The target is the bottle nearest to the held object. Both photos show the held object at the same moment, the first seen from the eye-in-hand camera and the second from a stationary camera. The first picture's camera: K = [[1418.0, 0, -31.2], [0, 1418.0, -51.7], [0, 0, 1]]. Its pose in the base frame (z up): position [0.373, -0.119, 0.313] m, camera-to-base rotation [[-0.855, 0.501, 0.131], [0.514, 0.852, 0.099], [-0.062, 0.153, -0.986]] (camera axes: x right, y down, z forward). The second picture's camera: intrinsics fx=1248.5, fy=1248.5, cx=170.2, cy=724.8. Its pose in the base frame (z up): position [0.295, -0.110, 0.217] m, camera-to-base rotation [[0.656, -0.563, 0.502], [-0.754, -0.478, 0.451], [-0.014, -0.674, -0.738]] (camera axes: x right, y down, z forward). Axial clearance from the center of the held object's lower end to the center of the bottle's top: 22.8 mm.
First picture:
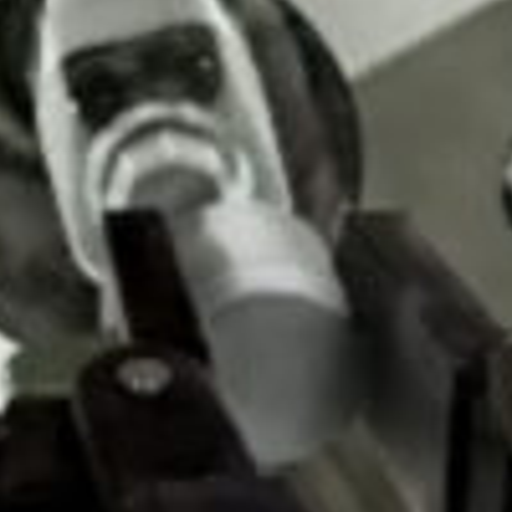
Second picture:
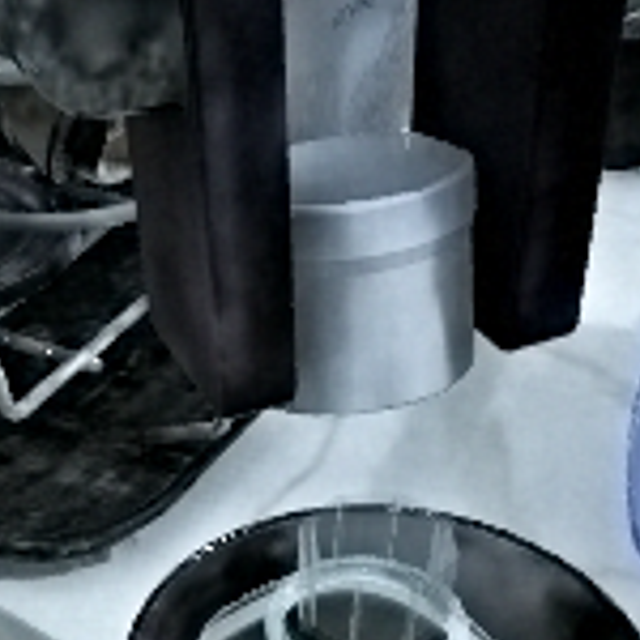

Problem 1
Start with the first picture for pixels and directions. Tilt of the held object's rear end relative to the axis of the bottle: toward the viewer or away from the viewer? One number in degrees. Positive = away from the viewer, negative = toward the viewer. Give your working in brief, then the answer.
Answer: If it were straight, the held object would be seen about 23° from end-on
It's seen about 35° from end-on
Its rear end leans 35 - 23 = 12° away from the viewer, so its leading end points toward the viewer
So: 12

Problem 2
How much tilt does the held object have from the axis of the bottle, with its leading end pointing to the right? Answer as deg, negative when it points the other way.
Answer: -1

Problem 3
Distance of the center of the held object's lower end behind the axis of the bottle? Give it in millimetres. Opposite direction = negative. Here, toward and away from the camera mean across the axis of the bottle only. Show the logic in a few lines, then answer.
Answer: The first picture: leading end at (235, 282), bottle at (176, 215)
The second picture: leading end at (354, 366), bottle at (378, 538)
Let g be the gap along the axis, d the offset away from the first picture's camera, and s the offset to the right in the first picture
s ≈ 4.9 mm
In the first picture it looks 9.2 mm out along the axis: 0.34 g + 0.94 d - 0.03 s = 9.2
In the second picture it looks 16.4 mm out along the axis: 0.78 g + 0.44 d - 0.45 s = 16.4
Solving: g = 22.9 mm, d = 1.7 mm
So: 1.7
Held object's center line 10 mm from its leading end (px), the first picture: (251, 332)
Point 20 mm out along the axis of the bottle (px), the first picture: (189, 270)
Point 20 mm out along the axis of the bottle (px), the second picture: (400, 383)
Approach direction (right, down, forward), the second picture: [0.01, 0.67, 0.74]
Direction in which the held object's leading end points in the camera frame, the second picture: [0.15, 0.78, 0.60]
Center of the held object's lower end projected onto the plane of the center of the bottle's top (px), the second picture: (335, 546)
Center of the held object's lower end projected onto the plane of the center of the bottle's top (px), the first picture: (214, 218)

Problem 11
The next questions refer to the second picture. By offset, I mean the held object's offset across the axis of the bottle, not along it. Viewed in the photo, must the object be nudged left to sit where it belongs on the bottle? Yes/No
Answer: No
